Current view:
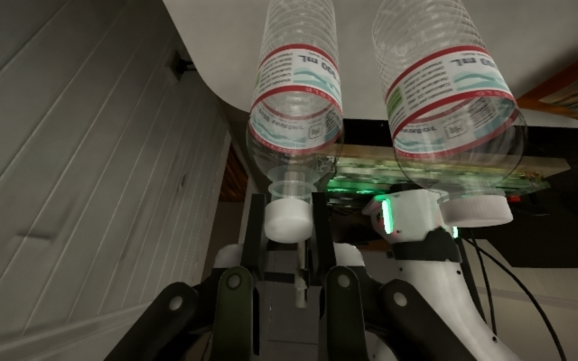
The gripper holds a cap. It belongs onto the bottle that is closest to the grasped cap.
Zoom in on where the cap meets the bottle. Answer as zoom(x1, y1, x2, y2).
zoom(240, 150, 340, 250)
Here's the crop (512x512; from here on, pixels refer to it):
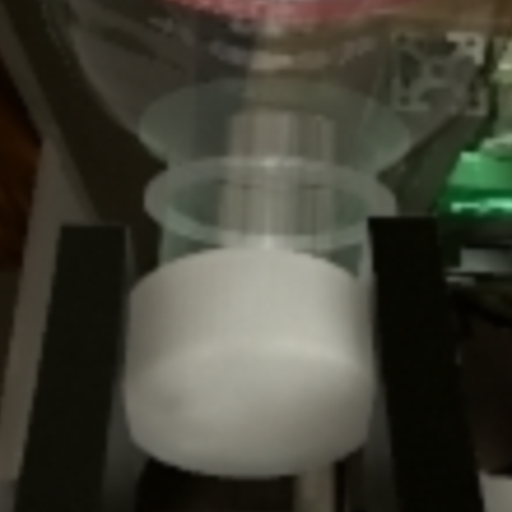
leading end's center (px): [249, 326]
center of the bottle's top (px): [269, 215]
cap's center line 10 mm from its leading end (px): [249, 409]
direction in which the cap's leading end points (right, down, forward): [0.00, -0.72, 0.70]

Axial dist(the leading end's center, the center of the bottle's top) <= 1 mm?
no
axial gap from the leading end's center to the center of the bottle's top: 12.9 mm
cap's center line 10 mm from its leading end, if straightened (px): [243, 421]
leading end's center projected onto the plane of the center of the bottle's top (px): [256, 214]

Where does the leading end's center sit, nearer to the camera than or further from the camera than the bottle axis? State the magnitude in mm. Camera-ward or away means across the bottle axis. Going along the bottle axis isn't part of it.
nearer, 0.1 mm

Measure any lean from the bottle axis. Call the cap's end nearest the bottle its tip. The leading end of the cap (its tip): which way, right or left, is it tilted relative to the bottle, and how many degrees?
Left, 3°

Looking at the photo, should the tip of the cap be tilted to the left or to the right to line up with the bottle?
To the right.

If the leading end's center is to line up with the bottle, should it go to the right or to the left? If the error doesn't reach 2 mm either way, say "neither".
neither

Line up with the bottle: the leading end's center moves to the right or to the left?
right

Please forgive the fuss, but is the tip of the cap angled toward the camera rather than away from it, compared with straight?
No

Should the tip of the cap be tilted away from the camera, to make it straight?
No
